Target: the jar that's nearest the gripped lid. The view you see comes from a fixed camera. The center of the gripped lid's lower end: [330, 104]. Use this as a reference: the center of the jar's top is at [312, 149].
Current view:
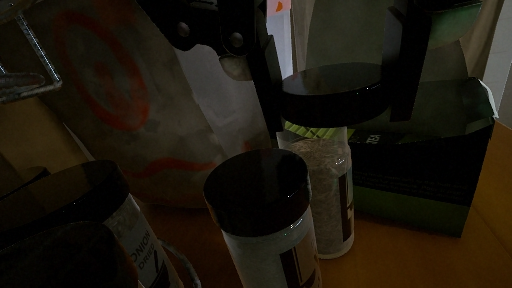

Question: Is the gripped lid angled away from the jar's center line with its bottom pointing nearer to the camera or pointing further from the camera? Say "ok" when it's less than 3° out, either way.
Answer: further
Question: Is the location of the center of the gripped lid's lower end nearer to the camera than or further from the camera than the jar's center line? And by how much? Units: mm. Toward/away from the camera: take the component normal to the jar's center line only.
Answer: 19 mm nearer
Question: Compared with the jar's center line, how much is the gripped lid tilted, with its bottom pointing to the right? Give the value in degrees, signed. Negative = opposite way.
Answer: -1
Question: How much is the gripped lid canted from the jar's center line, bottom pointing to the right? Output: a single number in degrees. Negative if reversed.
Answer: -1
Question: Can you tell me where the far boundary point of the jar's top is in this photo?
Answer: [312, 134]
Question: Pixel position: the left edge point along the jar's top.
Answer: [278, 152]
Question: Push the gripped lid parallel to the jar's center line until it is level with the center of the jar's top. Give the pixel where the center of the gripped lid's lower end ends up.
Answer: [335, 165]
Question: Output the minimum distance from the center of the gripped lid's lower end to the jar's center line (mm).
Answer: 22
